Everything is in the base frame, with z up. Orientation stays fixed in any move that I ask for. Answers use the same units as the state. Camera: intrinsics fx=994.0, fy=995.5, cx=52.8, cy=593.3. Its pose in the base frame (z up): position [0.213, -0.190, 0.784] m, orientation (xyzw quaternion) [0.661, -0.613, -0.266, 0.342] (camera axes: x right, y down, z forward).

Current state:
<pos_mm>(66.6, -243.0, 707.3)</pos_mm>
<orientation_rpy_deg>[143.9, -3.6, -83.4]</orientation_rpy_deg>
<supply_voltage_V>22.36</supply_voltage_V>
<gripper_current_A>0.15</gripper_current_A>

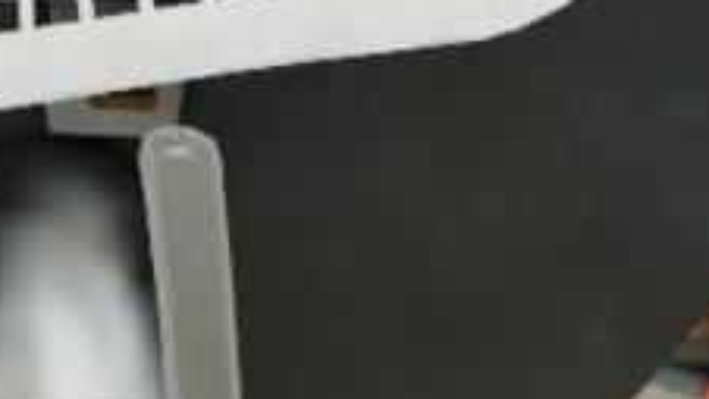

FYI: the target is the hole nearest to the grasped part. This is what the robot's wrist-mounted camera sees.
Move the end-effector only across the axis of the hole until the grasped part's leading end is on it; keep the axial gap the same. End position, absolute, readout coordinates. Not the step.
(65.5, -229.2, 707.3)

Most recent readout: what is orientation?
[143.9, -3.6, -83.4]
